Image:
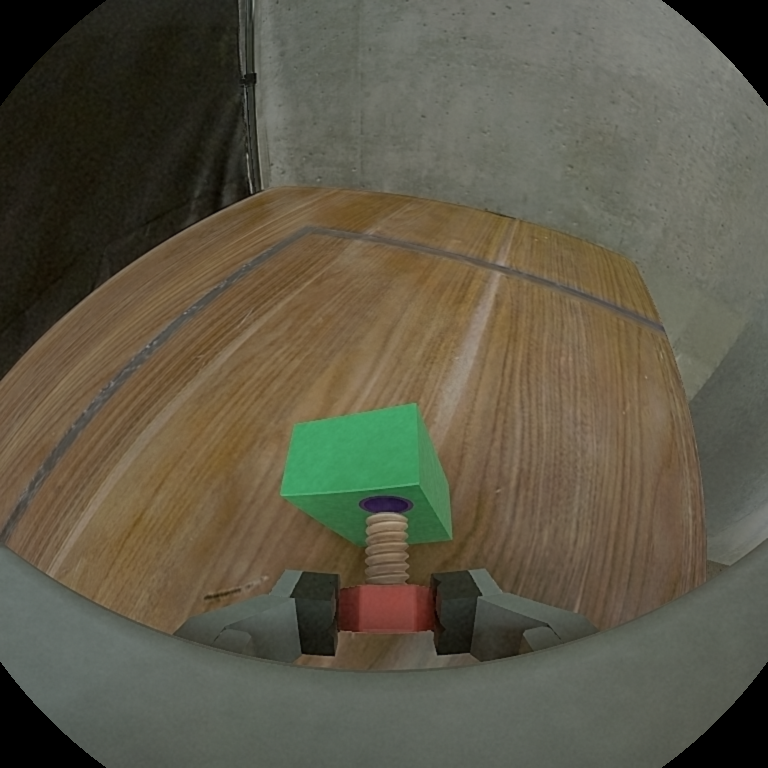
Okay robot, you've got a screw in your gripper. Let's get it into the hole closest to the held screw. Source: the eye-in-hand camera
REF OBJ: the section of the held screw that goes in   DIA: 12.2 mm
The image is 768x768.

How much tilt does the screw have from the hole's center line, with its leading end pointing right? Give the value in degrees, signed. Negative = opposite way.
-2

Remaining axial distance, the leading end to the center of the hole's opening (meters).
0.0074 m

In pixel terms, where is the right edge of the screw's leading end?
(407, 517)

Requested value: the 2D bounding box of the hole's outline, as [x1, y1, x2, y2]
[363, 497, 408, 512]

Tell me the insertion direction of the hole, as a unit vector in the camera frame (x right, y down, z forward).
[0.02, -0.75, 0.67]

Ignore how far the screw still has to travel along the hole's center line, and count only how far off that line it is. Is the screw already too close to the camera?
Yes

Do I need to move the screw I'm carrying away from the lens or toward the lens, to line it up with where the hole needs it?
I need to move it away from the lens.

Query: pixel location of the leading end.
(386, 517)

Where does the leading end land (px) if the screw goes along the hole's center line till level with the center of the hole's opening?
(387, 494)

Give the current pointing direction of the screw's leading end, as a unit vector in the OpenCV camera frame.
[0.00, -0.75, 0.67]

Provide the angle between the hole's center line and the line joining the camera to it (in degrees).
70°

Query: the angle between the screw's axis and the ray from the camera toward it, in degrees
72°

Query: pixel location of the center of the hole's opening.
(386, 505)

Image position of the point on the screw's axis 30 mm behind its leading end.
(387, 619)
